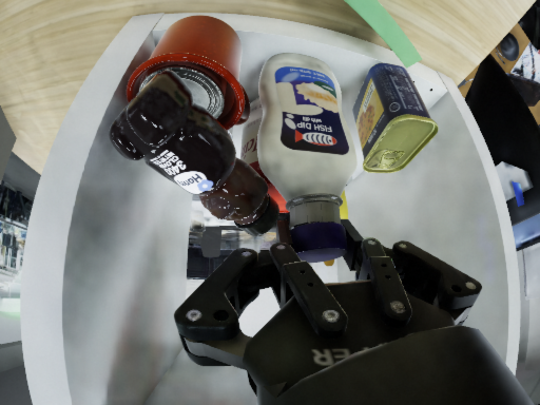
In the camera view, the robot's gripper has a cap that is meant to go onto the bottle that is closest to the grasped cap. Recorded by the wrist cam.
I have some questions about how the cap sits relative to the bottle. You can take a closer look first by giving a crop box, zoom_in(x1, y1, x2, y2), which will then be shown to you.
zoom_in(250, 190, 360, 300)
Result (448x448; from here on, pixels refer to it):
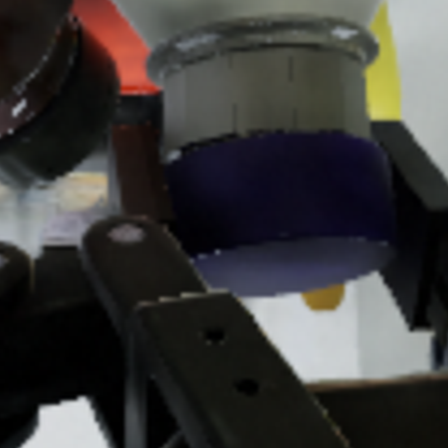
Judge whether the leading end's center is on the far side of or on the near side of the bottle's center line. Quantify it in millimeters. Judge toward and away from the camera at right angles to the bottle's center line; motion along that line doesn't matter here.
Unclear from this view: probably between 9.0 mm to the near side and 5.0 mm to the far side. A closer look or another angle would help.
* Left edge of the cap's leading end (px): [147, 187]
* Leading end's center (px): [268, 175]
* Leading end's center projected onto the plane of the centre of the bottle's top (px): [266, 157]
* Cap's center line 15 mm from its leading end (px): [276, 261]
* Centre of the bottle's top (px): [268, 156]
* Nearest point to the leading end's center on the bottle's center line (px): [269, 174]
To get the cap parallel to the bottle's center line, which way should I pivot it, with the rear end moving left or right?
Left
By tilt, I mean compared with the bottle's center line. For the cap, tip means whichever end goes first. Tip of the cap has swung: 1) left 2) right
1
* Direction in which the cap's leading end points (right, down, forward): [-0.02, -0.89, 0.46]
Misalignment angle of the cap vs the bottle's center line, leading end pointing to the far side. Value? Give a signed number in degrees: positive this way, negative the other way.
7.5
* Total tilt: 7.8°
